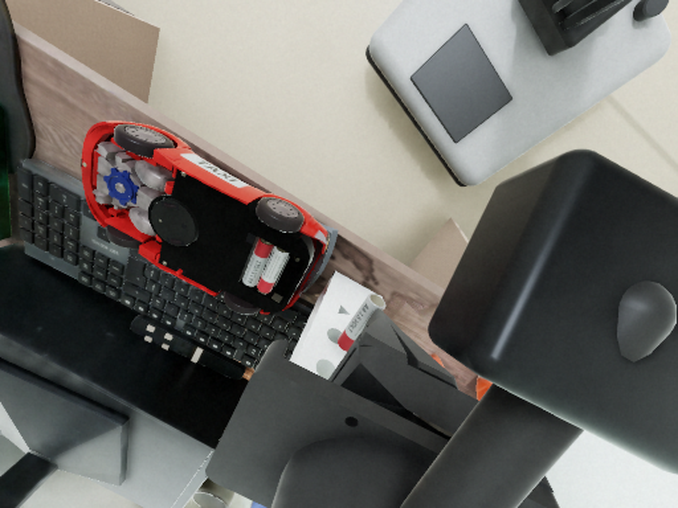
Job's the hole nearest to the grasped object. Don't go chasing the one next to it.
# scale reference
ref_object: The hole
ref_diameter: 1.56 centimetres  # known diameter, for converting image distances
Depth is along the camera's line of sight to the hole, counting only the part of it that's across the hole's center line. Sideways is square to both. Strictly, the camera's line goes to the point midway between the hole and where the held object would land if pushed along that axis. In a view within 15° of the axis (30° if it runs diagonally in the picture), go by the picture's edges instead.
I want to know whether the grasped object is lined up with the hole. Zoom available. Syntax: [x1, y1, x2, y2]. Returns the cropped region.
[270, 270, 410, 410]
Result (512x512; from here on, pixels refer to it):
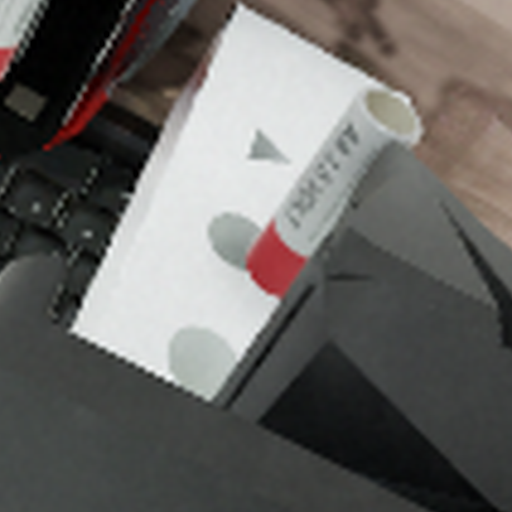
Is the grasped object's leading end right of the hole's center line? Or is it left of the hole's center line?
Right
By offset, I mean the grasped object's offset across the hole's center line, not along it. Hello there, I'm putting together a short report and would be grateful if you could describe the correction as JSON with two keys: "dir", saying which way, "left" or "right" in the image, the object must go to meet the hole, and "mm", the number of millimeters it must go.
{"dir": "left", "mm": 9.6}
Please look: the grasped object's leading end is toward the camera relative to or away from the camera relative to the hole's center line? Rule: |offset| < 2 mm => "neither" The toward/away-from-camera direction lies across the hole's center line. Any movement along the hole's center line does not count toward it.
Toward
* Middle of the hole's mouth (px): [239, 241]
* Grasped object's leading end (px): [271, 275]
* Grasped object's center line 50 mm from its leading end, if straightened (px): [394, 113]
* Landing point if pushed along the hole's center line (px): [263, 285]
